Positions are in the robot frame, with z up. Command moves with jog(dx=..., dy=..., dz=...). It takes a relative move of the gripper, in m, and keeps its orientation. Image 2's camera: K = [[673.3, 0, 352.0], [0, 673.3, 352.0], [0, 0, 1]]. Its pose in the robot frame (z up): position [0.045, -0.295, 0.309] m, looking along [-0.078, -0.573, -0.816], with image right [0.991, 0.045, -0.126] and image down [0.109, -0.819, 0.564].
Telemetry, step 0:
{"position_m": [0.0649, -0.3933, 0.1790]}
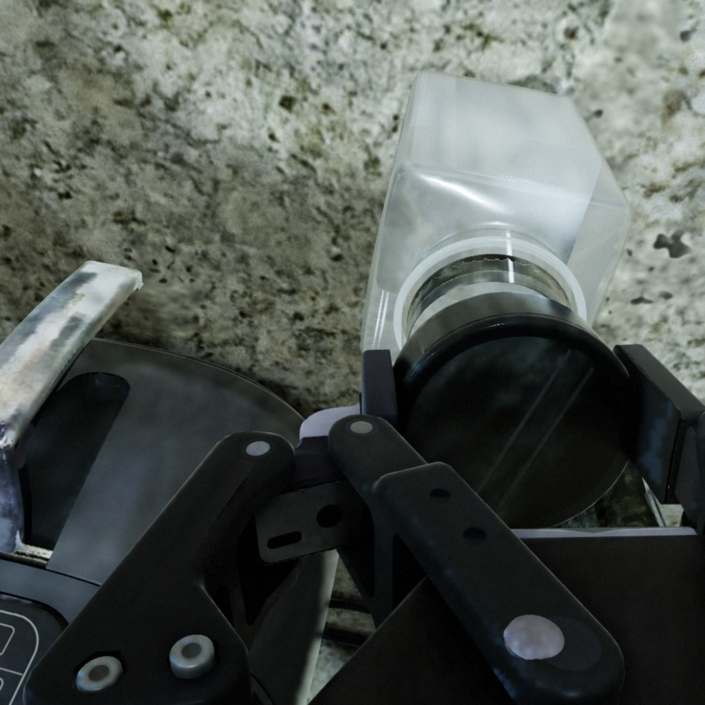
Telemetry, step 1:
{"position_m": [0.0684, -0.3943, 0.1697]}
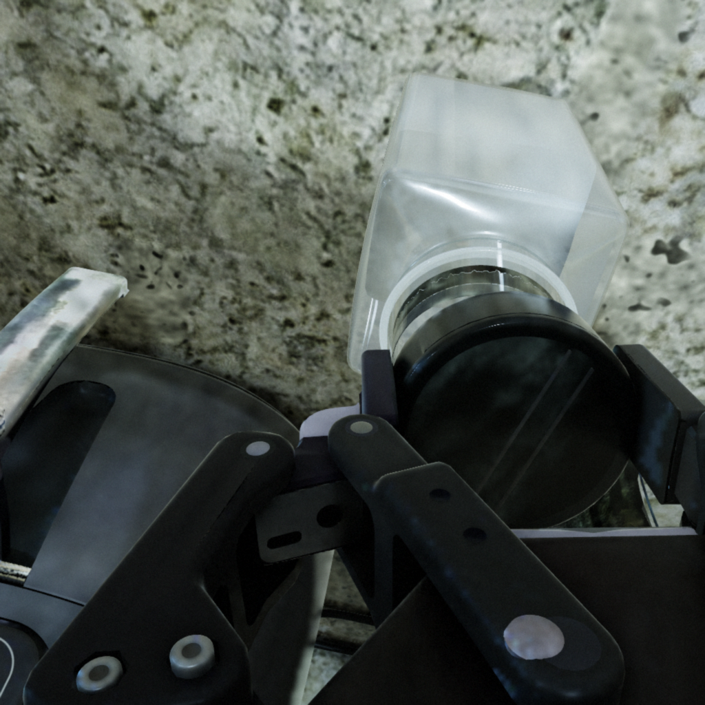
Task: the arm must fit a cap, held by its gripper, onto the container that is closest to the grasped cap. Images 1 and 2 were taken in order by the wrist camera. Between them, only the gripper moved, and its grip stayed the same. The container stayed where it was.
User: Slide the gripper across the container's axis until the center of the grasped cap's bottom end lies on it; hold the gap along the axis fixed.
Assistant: jog(dx=-0.0042, dy=-0.0020, dz=0.0000)
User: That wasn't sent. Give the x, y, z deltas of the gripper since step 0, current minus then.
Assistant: [0.0035, -0.0010, -0.0093]
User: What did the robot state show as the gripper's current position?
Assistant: [0.0684, -0.3943, 0.1697]
